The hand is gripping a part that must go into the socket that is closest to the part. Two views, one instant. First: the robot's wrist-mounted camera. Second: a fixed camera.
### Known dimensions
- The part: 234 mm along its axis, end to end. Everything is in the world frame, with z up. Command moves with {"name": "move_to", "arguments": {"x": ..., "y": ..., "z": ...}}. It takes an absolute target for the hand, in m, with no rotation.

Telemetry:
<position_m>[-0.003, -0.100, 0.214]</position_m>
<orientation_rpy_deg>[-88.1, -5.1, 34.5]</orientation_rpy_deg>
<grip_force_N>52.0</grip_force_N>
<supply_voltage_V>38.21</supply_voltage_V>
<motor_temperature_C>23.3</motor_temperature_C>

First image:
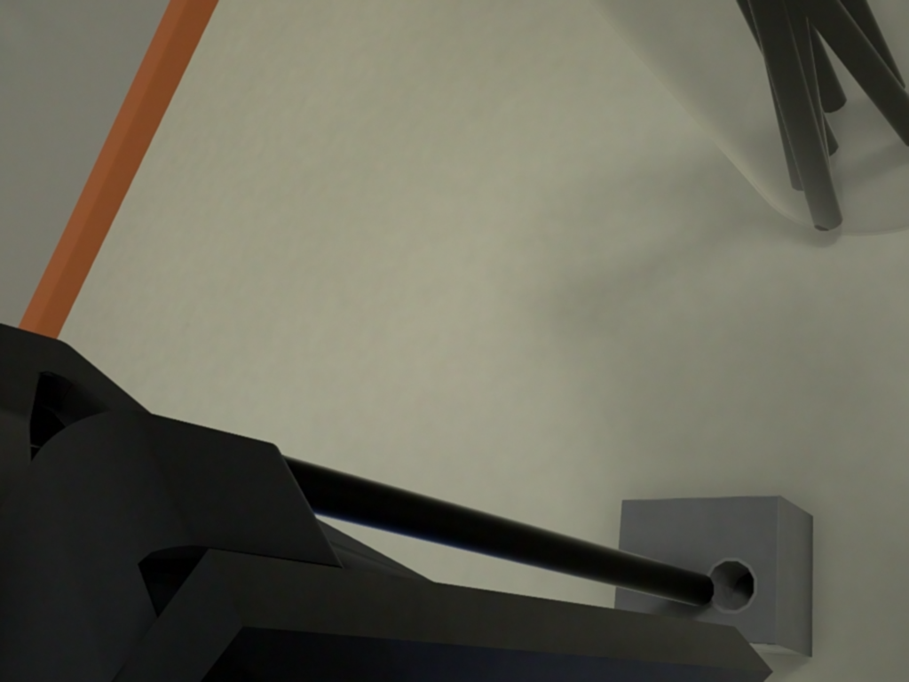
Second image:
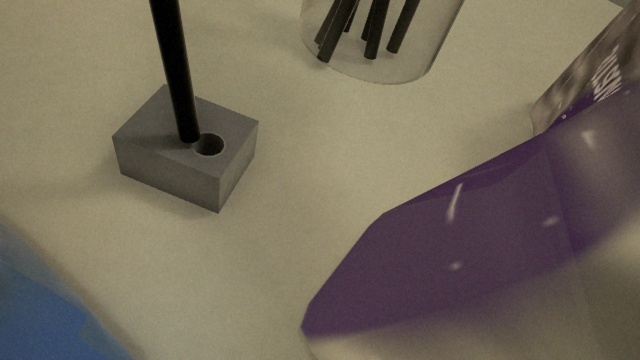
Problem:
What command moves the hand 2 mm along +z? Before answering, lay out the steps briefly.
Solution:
Now at [-0.003, -0.100, 0.214]
Move by [0.000, 0.000, 0.002]
x: -0.003 + 0.000 = -0.003
y: -0.100 + 0.000 = -0.100
z: 0.214 + 0.002 = 0.216
=> {"name": "move_to", "arguments": {"x": -0.003, "y": -0.100, "z": 0.216}}

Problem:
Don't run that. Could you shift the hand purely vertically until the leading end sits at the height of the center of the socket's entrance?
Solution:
{"name": "move_to", "arguments": {"x": -0.003, "y": -0.100, "z": 0.211}}
